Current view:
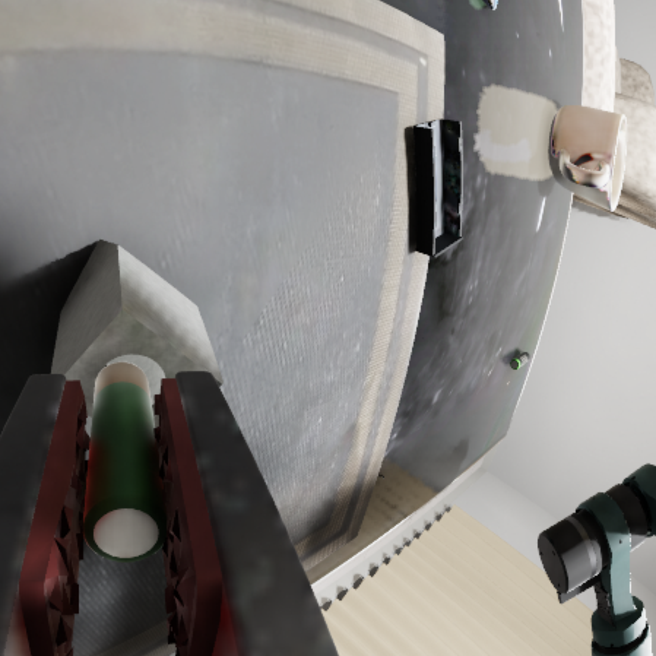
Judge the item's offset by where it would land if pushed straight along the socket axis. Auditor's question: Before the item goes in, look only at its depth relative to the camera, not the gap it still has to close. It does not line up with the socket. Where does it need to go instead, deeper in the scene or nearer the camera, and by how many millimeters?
Deeper in the scene, 4 mm
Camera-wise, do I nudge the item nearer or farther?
farther
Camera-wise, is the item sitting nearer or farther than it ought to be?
nearer
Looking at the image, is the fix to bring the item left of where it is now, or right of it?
The fix is to bring it right.
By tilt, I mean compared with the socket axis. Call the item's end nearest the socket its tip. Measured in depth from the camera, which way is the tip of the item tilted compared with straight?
Away from the camera
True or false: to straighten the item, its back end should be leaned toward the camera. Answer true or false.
false
